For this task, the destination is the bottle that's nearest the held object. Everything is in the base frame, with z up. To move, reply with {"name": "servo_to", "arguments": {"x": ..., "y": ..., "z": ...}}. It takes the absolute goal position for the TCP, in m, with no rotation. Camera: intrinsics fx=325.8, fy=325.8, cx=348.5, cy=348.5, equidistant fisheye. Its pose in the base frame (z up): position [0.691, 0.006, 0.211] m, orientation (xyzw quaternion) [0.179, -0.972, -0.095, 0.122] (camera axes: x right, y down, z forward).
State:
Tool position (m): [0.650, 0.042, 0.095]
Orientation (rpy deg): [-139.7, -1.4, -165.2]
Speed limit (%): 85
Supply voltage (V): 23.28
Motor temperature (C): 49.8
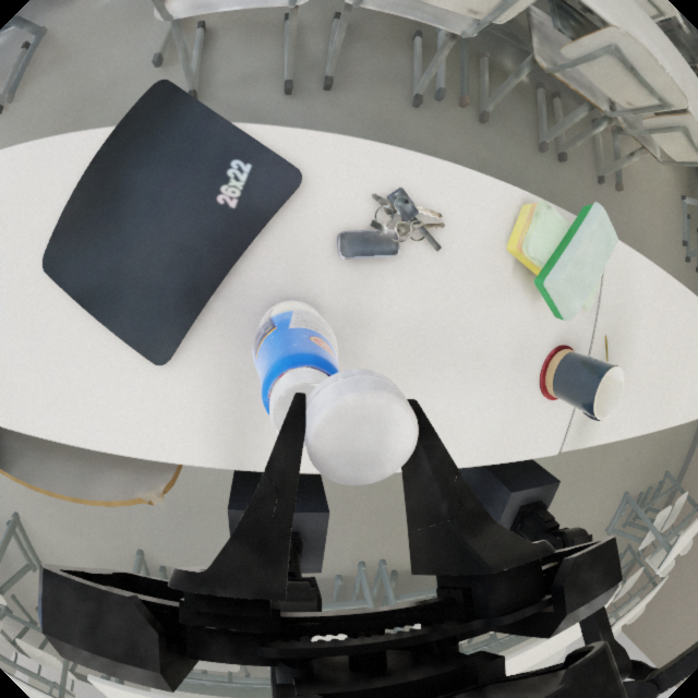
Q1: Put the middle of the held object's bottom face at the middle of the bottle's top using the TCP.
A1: {"name": "servo_to", "arguments": {"x": 0.663, "y": 0.055, "z": 0.075}}
